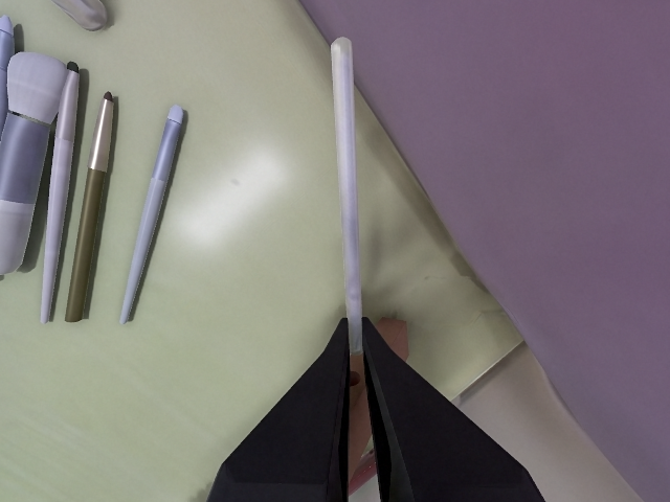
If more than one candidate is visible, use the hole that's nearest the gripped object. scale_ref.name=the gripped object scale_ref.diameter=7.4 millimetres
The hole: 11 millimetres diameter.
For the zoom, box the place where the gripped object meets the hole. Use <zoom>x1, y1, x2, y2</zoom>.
<zoom>300, 280, 420, 400</zoom>
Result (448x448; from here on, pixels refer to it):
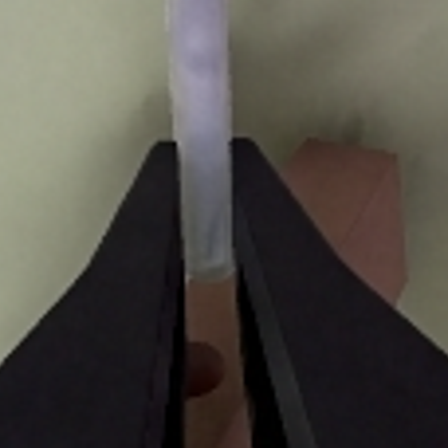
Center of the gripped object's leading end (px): [208, 269]

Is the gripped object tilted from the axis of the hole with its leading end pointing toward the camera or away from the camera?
Away

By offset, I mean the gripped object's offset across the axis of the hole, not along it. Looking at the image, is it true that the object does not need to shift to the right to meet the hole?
Yes
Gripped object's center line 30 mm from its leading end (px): [199, 74]
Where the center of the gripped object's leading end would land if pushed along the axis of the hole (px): [220, 367]
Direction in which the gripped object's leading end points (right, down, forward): [0.07, 0.95, 0.29]

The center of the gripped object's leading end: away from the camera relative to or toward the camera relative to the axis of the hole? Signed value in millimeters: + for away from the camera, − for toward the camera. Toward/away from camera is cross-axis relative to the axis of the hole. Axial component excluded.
-1
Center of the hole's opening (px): [187, 368]
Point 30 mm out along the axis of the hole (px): [162, 173]
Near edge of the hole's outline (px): [190, 399]

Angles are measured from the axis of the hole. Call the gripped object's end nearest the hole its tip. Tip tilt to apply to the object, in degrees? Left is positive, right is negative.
-3°

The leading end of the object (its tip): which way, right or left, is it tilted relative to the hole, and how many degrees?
Left, 3°
